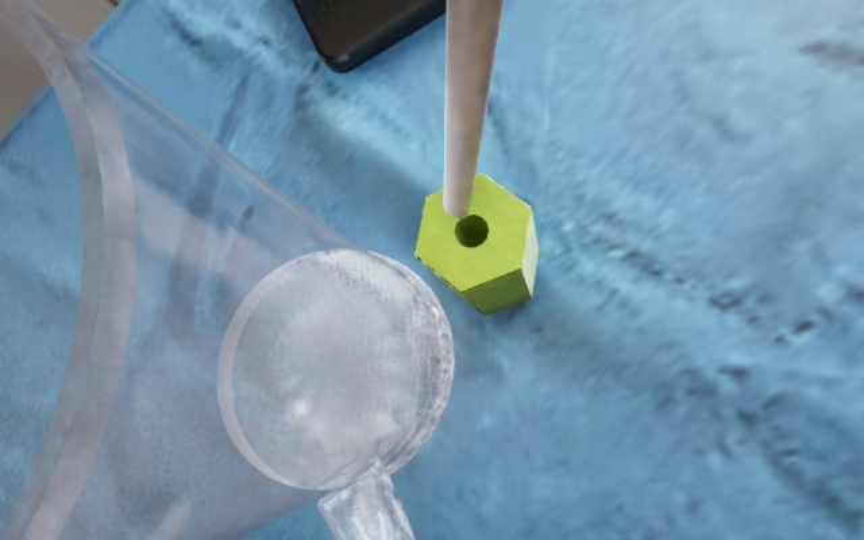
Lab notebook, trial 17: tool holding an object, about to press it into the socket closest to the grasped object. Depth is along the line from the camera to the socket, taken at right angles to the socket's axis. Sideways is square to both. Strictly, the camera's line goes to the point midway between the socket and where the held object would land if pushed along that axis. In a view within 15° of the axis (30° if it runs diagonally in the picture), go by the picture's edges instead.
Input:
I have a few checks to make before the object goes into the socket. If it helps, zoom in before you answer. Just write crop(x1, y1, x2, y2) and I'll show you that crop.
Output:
crop(360, 140, 500, 280)
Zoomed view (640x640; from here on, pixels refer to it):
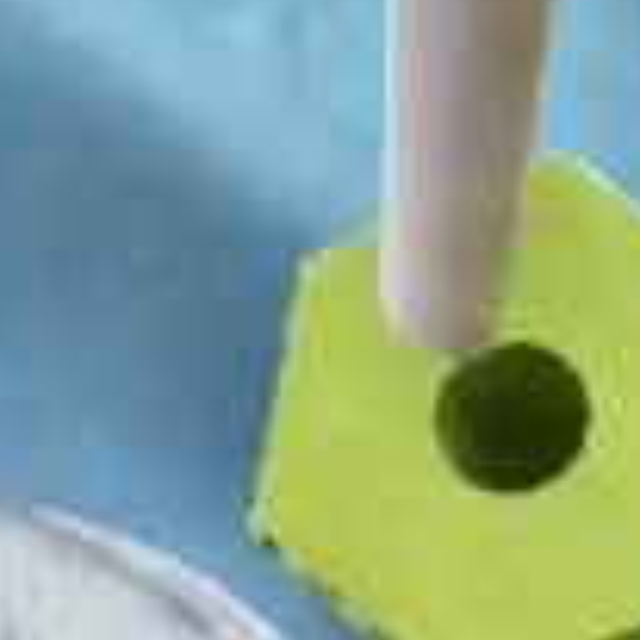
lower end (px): [445, 301]
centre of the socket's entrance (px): [511, 417]
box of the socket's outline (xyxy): [433, 342, 589, 494]
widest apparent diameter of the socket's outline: 161 px
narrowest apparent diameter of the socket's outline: 150 px
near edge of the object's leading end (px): [475, 355]
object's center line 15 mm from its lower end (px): [454, 200]
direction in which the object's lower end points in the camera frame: [0.02, 0.21, 0.98]
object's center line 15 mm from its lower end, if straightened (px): [388, 201]
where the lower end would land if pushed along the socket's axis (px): [478, 358]
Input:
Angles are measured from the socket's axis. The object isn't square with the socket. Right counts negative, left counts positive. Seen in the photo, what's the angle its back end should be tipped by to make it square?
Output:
11°
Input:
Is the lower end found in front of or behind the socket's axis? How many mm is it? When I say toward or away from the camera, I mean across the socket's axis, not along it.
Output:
4.2 mm behind
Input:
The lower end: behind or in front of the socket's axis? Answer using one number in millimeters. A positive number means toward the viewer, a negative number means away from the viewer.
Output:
-4.2
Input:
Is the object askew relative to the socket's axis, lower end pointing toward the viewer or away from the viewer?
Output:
away
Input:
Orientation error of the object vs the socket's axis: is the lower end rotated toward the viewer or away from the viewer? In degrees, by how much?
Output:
6° away
